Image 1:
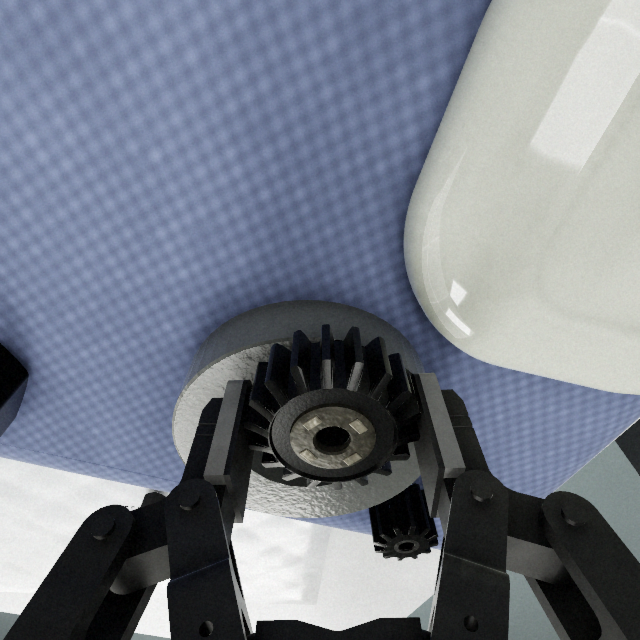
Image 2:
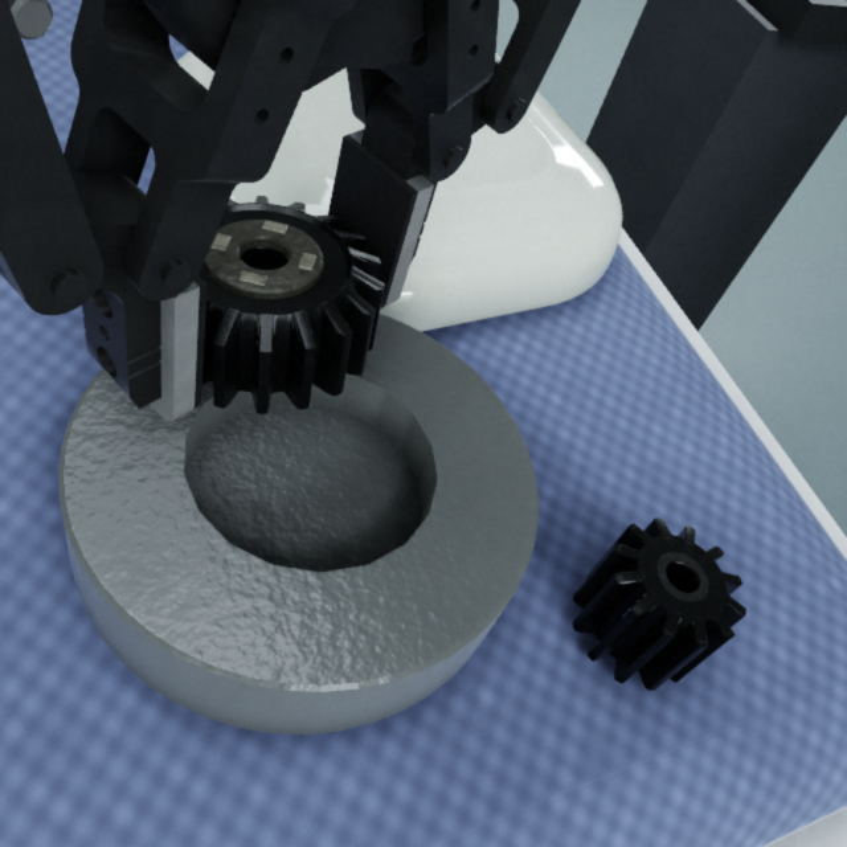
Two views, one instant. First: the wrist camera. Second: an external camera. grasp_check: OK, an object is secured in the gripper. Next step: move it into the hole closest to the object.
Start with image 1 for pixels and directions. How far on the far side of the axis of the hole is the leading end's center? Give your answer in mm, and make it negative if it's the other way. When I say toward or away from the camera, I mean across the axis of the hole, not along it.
-32.9
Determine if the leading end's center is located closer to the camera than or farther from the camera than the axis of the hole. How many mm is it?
Closer, 32.9 mm
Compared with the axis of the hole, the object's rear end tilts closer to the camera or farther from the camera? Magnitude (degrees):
Closer, 3.8°
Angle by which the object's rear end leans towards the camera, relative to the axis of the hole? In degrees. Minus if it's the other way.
3.8
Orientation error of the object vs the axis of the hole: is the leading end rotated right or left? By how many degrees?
Right, 0.5°
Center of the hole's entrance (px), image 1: [306, 444]
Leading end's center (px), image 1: [331, 390]
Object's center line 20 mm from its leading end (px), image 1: [332, 434]
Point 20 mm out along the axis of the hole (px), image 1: [304, 490]
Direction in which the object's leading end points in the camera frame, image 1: [0.01, -0.51, 0.86]
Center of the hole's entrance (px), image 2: [314, 458]
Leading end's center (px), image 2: [260, 331]
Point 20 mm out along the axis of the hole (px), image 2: [328, 399]
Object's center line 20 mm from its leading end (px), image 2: [264, 262]
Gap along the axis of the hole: 5.0 mm
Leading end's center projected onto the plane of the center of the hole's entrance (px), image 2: [258, 346]
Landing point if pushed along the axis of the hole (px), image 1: [331, 380]
